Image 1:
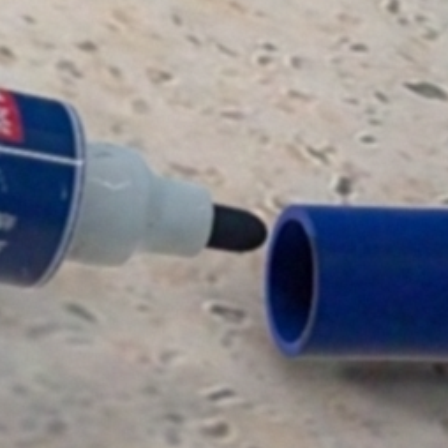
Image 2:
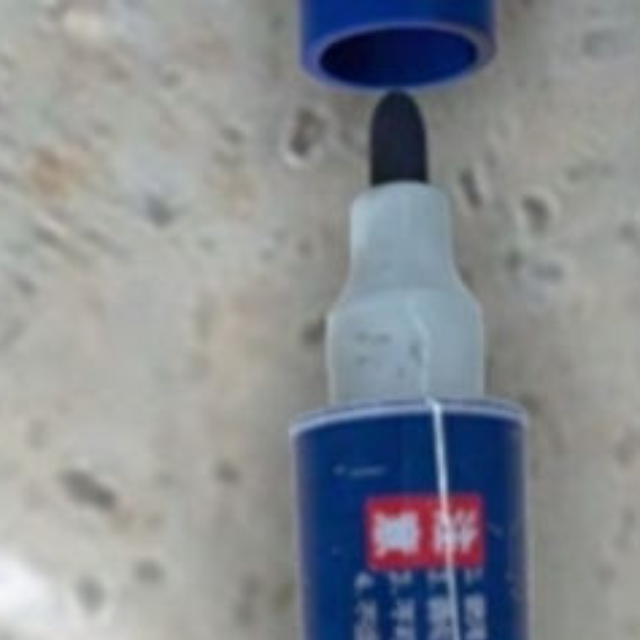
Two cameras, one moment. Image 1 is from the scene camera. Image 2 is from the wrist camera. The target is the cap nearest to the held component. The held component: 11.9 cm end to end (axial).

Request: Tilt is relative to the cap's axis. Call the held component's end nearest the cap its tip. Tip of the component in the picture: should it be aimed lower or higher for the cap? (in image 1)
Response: higher
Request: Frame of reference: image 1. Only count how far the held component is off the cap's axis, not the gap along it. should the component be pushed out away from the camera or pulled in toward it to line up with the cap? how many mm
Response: pushed out away from the camera, 2.5 mm
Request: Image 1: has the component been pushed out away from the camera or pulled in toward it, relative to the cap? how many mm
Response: pulled in toward the camera, 2.5 mm
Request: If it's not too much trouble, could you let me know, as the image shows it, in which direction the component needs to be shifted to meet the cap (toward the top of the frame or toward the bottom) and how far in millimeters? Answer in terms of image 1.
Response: Toward the bottom of the frame, 4.4 mm
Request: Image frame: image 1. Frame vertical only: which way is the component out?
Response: Toward the top
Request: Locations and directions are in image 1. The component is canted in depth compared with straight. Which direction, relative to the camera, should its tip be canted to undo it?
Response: Toward the camera
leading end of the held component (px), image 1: x=266, y=236
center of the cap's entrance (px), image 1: x=290, y=281
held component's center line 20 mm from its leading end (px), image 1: x=83, y=202
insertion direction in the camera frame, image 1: [0.95, 0.02, 0.31]
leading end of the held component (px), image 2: x=395, y=91
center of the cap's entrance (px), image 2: x=398, y=59
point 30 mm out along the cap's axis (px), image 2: x=409, y=460
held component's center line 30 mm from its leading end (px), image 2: x=410, y=503
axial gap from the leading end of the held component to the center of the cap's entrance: 0.36 cm
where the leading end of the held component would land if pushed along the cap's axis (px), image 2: x=394, y=34
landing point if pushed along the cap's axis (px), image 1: x=300, y=236
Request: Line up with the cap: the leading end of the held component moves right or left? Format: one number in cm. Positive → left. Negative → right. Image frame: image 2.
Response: -0.03
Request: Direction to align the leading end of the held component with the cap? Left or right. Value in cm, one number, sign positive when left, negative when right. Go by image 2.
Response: -0.03
